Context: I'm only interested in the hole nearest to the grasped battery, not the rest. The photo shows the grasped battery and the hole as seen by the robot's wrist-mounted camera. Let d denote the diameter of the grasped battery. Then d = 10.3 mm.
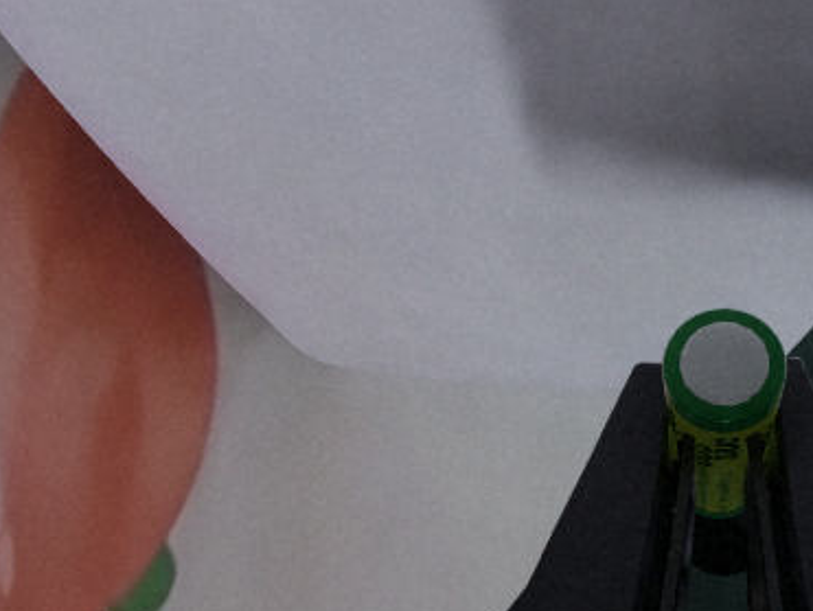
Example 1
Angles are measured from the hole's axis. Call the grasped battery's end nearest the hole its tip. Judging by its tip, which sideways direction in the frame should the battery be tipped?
Left
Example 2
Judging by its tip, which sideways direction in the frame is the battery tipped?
Right
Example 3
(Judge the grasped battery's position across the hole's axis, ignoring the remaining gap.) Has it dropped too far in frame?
No
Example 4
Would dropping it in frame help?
Yes
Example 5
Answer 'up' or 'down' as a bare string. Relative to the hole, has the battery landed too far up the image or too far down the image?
up
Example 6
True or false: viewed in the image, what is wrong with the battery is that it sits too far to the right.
False
